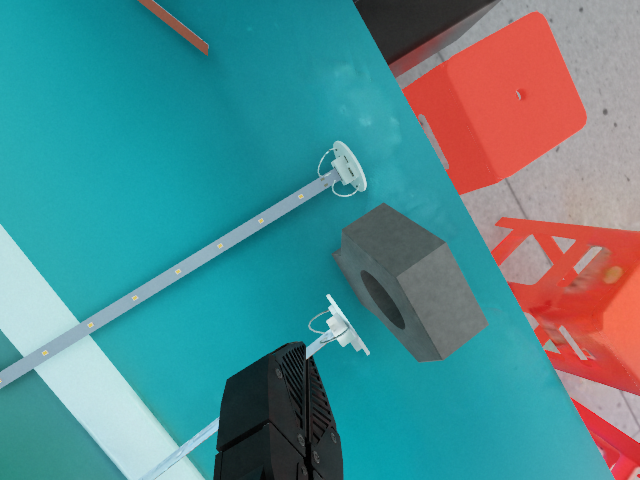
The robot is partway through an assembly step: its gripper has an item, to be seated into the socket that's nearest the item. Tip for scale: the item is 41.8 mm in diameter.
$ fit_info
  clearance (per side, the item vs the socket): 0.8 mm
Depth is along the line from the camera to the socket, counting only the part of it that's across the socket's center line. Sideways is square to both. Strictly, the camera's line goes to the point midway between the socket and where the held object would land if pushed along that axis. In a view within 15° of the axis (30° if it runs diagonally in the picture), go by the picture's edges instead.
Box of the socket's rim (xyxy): [360, 270, 405, 329]
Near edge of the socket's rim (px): x=388, y=294

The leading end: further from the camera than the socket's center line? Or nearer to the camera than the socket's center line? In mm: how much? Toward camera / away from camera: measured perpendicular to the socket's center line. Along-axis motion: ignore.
Can't tell exactly from this view: probably between 13.0 mm nearer and 0.0 mm. A closer look or another angle would help.
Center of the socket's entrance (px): x=381, y=299

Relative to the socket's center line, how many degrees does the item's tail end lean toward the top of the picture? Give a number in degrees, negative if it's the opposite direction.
-1
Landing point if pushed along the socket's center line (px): x=382, y=298
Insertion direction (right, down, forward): [0.83, -0.53, 0.17]
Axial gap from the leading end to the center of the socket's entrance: 25.1 mm

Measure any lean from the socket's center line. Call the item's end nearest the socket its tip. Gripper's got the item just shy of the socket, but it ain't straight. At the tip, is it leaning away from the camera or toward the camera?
Toward

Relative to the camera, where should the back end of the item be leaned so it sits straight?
Toward the camera
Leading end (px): x=349, y=322
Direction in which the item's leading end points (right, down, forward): [0.82, -0.57, 0.08]
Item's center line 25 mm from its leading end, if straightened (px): x=314, y=347
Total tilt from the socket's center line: 6 degrees
